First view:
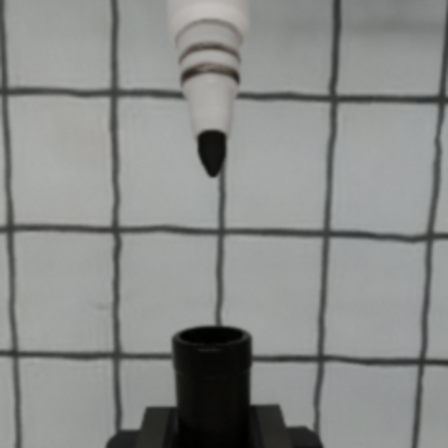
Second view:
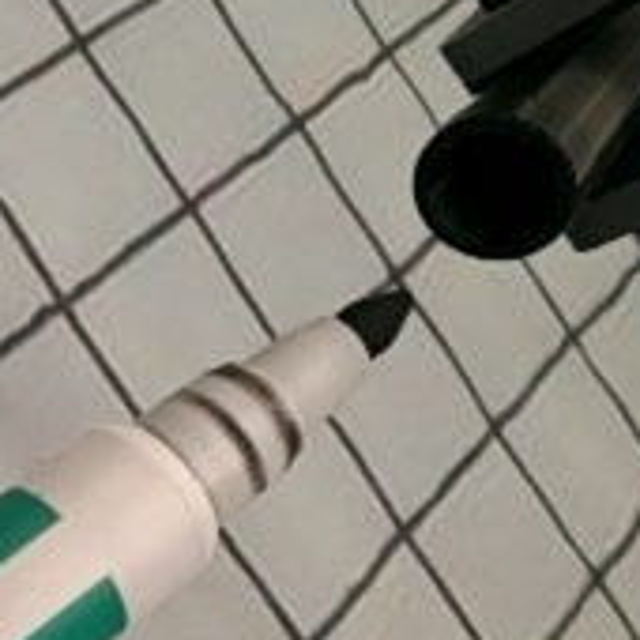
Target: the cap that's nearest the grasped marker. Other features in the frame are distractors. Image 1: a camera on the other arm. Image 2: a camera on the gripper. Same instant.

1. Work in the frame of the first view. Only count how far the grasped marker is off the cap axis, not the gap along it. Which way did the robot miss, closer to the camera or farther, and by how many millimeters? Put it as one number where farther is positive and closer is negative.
-5 mm

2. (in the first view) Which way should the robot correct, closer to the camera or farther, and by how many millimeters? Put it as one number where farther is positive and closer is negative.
+5 mm

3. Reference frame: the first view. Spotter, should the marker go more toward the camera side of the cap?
No

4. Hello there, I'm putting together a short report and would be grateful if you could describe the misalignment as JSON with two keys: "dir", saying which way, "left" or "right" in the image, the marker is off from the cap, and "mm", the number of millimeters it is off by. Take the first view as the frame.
{"dir": "right", "mm": 1}

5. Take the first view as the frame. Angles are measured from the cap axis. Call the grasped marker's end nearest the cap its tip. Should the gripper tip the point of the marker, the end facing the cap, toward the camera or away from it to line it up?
Away from it

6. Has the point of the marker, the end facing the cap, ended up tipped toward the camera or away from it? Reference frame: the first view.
Toward the camera
